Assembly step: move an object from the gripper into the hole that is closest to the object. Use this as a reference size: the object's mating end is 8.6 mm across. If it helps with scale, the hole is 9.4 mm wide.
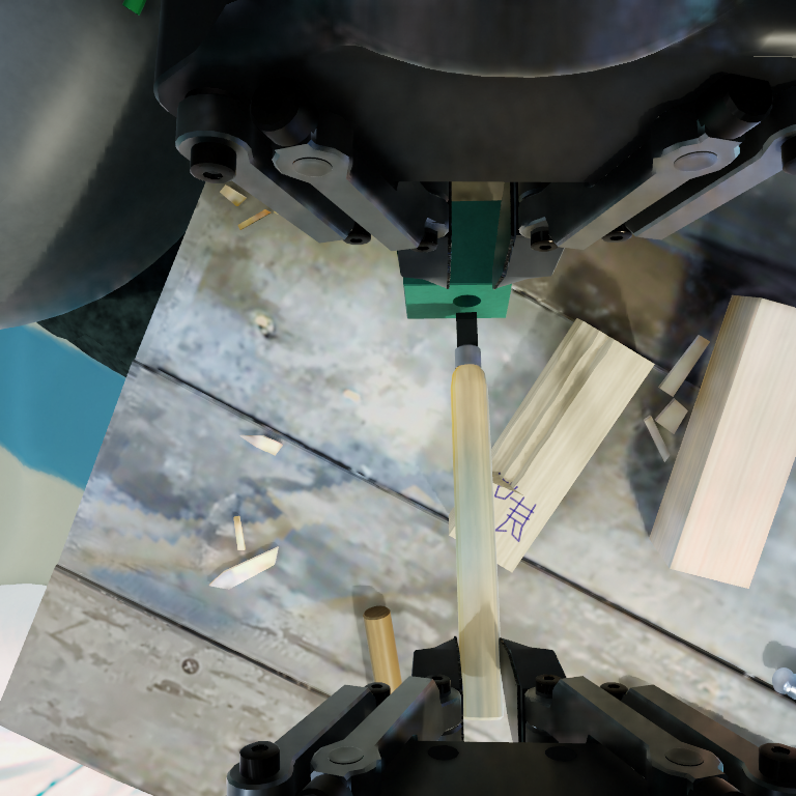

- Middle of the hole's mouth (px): (466, 301)
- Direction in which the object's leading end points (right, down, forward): [-0.01, -0.95, 0.31]
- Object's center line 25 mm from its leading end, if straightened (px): (467, 381)
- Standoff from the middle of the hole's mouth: 2 mm
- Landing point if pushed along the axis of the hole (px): (466, 307)
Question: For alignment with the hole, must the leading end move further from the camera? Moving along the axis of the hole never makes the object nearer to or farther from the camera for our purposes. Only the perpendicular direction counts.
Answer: No
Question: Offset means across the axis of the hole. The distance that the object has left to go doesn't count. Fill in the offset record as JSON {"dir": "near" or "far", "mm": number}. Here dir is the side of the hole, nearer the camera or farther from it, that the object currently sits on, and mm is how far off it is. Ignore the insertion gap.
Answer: {"dir": "far", "mm": 5}
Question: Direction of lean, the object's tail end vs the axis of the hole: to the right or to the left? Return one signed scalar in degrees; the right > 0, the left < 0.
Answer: 1
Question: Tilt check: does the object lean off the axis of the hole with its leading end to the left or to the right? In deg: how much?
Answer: 1° left
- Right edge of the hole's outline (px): (481, 300)
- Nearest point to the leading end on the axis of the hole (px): (466, 305)
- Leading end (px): (466, 311)
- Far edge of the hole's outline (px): (467, 307)
